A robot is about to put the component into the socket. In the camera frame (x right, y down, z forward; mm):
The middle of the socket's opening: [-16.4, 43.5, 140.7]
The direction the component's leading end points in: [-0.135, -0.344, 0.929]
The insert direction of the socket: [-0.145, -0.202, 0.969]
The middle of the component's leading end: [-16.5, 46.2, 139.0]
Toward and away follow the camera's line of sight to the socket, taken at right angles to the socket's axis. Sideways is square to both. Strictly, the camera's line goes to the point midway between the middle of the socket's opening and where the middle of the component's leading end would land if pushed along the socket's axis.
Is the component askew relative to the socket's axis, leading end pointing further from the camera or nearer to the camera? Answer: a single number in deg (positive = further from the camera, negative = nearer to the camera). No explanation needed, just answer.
-8
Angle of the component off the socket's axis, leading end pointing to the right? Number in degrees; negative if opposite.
1
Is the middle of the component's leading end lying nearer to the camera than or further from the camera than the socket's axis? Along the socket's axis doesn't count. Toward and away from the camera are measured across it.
Further
